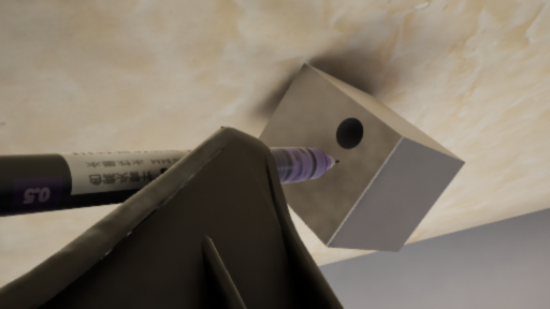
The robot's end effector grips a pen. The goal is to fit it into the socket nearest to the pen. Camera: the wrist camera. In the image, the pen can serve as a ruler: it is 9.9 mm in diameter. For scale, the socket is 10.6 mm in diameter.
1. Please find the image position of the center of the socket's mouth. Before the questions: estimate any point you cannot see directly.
[349, 133]
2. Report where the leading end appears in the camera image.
[338, 161]
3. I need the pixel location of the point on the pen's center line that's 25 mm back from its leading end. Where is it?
[295, 164]
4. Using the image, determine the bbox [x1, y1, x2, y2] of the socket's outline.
[336, 117, 363, 149]
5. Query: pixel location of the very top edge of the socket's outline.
[354, 117]
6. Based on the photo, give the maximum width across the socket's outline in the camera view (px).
32 px
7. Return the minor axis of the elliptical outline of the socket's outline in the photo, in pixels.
26 px
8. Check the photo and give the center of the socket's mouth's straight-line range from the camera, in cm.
16.7 cm
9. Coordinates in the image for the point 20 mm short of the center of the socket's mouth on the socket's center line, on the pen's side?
[312, 119]
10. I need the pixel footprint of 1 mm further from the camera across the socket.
2.5
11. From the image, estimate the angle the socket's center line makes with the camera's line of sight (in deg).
36.0°
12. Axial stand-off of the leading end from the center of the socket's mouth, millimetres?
2.3 mm
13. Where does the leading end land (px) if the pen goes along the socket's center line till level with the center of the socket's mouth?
[342, 162]
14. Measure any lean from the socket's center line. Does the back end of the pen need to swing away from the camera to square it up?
Yes
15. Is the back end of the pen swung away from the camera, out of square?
No
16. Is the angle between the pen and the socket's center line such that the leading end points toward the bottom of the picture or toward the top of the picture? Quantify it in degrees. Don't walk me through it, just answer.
up, 9.2°
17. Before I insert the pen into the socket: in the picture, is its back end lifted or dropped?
Dropped
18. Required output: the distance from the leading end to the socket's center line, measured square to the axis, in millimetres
9.8 mm
